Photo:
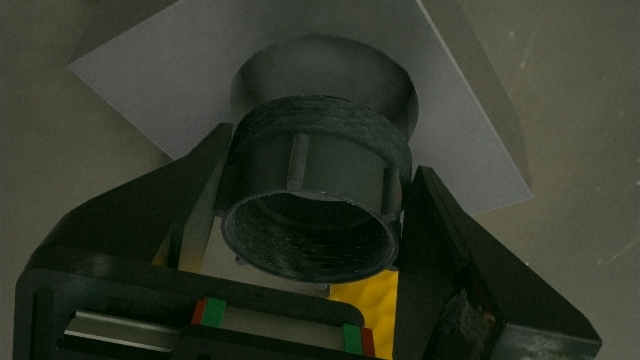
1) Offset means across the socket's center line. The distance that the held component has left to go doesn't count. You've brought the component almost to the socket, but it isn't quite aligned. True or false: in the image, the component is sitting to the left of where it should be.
False
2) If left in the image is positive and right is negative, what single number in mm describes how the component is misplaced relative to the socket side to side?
-1 mm
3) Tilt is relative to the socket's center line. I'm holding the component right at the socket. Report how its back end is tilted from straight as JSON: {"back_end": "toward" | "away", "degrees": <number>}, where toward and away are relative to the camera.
{"back_end": "away", "degrees": 3}
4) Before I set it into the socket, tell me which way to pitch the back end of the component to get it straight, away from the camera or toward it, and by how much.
Toward the camera by 3°
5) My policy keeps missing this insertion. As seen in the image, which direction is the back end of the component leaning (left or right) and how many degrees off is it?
Left, 2 degrees
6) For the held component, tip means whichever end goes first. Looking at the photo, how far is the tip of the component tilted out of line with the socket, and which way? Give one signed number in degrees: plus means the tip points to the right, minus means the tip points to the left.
2°
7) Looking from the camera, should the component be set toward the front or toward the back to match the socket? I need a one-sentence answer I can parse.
It should be set toward the front.
